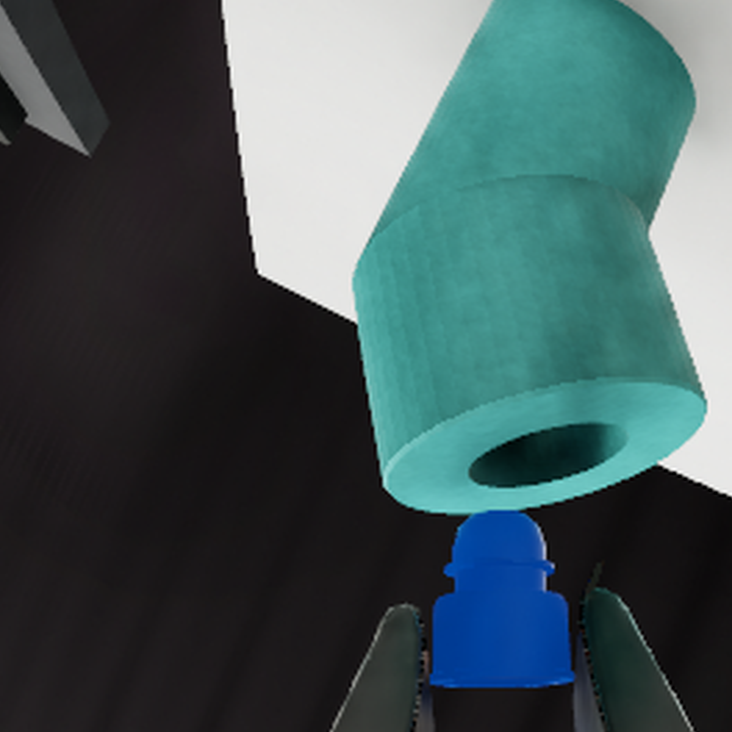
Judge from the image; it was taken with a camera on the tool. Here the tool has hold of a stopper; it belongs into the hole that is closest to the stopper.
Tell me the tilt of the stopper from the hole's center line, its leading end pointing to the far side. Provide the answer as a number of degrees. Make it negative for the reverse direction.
-1
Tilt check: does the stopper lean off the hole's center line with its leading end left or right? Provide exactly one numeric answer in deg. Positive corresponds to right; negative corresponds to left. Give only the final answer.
11
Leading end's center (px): (498, 516)
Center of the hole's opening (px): (549, 457)
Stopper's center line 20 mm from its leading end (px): (502, 682)
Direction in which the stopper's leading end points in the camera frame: [-0.02, -0.85, 0.53]
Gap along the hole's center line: 5.2 mm
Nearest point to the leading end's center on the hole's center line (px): (559, 498)
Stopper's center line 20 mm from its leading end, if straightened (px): (536, 678)
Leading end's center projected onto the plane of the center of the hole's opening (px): (489, 476)
